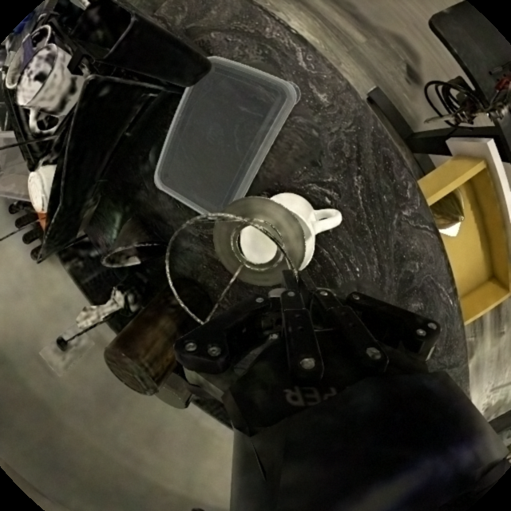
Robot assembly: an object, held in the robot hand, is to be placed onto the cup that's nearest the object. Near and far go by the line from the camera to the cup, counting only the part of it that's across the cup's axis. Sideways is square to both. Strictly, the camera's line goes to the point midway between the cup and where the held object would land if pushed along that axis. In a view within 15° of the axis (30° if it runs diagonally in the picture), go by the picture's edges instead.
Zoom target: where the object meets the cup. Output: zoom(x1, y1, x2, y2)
zoom(170, 140, 360, 330)
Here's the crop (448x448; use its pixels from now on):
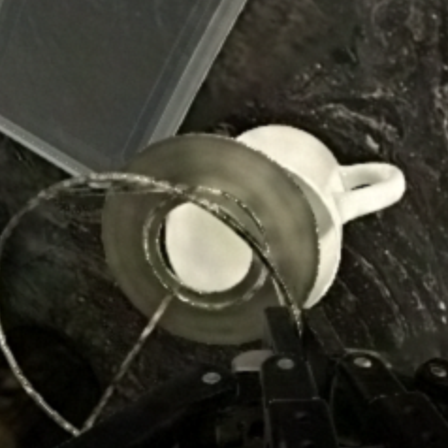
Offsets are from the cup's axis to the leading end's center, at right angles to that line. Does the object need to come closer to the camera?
Yes.
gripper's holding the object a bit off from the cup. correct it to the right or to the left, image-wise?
to the right
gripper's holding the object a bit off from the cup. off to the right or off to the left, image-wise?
to the left
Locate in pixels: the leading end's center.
(205, 246)
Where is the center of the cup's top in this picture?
(249, 245)
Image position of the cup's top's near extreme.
(296, 170)
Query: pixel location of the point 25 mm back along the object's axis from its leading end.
(186, 271)
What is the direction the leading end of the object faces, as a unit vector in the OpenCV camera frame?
[0.30, -0.43, 0.85]
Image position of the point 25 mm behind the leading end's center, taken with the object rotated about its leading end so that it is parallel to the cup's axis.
(187, 272)
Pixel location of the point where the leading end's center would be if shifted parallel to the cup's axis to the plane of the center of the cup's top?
(207, 243)
